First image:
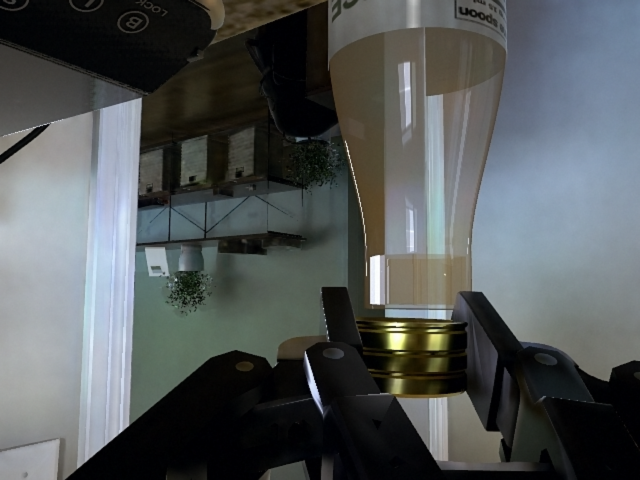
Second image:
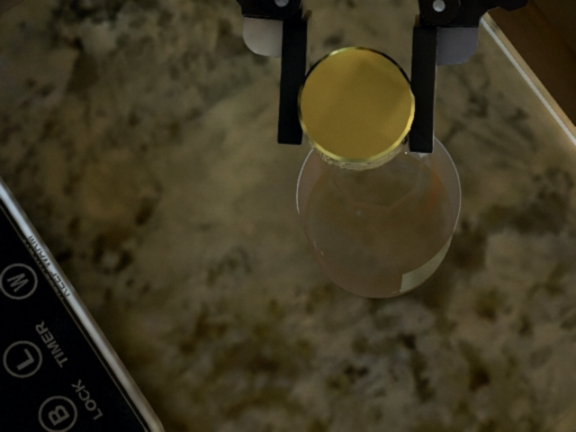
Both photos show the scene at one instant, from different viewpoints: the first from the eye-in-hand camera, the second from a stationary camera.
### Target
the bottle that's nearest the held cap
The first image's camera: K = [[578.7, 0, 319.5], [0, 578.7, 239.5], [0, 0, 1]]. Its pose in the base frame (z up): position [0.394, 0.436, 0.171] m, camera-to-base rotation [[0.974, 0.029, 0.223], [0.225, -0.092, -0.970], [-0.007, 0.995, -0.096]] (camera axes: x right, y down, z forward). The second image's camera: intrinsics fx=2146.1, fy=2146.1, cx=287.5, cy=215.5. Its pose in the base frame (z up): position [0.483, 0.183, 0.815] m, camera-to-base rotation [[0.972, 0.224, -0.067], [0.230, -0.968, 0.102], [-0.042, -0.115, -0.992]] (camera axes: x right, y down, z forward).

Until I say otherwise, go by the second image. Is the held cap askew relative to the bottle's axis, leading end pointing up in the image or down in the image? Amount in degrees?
0.0°
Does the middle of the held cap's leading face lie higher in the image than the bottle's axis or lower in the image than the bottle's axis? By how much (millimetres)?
higher, 15.0 mm
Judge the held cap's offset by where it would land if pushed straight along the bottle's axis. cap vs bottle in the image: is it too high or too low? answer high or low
high
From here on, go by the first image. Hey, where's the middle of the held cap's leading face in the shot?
[403, 319]
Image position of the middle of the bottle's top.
[417, 308]
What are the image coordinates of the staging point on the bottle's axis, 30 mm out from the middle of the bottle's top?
[418, 409]
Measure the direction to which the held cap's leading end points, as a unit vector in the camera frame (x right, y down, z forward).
[0.02, -1.00, 0.10]
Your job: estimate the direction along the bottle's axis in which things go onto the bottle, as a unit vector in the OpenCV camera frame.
[0.01, -1.00, 0.10]
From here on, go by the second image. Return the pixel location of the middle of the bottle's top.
[378, 164]
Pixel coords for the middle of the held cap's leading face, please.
[357, 114]
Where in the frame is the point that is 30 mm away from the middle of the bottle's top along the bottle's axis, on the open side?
[378, 150]
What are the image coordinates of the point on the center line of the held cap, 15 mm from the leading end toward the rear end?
[356, 105]
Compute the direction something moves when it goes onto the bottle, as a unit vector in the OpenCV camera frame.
[0.04, 0.11, 0.99]
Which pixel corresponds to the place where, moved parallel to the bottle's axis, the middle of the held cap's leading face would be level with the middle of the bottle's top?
[357, 115]
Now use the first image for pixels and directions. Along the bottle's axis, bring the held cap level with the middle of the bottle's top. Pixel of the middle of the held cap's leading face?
[403, 309]
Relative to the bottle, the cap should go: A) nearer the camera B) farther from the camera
B
